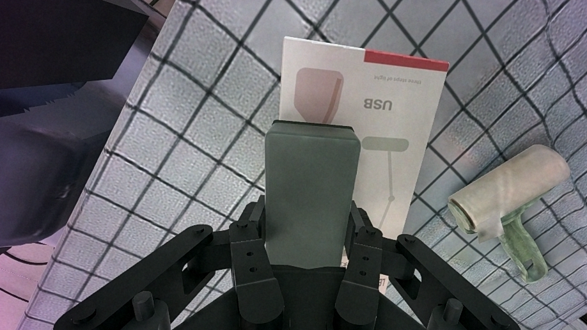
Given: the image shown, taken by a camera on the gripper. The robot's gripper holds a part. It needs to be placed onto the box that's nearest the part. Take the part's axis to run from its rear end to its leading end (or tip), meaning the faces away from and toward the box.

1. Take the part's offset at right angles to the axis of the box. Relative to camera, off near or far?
Near

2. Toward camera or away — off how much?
13.7 mm toward the camera.

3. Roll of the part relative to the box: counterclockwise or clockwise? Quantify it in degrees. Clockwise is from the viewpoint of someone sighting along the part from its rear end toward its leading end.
0°

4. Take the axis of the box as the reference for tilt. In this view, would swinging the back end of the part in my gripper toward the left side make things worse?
Yes

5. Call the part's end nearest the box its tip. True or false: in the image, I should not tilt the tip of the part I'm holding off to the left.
False

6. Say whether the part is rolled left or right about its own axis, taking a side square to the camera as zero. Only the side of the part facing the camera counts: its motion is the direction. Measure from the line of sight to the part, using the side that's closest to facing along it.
Right
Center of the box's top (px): [345, 206]
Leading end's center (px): [307, 202]
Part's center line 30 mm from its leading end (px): [306, 229]
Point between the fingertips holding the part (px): [306, 213]
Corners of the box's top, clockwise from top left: [278, 35], [452, 58], [383, 303], [272, 307]
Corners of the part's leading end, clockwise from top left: [273, 119], [353, 126], [332, 264], [271, 261]
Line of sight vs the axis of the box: 33°
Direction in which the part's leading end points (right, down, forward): [-0.05, -0.45, 0.89]
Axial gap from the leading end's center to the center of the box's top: 0.0036 m
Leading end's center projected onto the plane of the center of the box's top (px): [307, 200]
